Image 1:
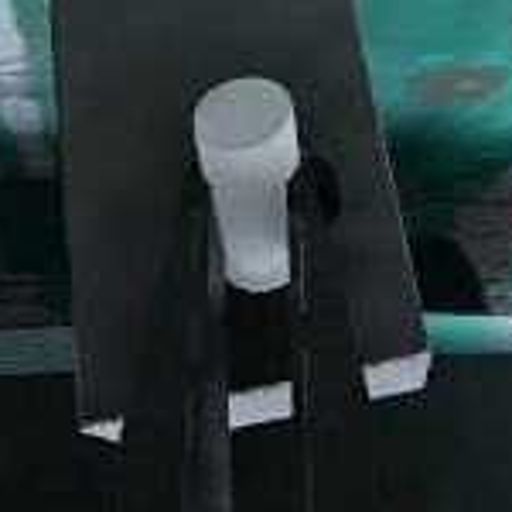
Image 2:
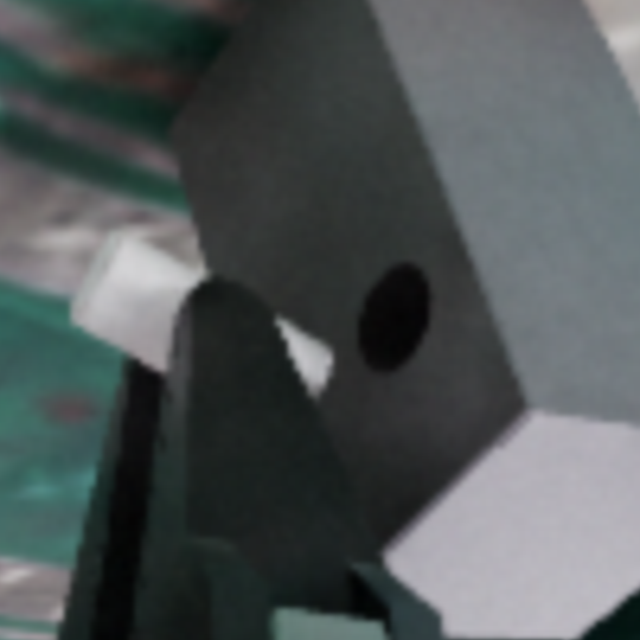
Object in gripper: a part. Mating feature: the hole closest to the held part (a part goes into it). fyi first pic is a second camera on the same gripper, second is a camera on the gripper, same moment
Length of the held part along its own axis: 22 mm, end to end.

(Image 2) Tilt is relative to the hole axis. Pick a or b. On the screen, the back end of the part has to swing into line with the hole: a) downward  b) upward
a
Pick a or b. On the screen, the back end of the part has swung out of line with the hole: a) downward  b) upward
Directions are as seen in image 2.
b
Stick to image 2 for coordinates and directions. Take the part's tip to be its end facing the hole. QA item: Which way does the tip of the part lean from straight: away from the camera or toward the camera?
The tip leans 17° toward the camera.
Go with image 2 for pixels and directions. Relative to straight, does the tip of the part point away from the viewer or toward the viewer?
toward
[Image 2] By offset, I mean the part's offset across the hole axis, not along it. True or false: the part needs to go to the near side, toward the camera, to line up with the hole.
False
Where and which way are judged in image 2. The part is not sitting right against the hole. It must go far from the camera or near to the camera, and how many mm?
Far from the camera, by 2.6 mm.
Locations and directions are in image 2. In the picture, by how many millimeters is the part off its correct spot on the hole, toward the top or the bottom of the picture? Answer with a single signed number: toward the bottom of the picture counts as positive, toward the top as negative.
+8.1 mm
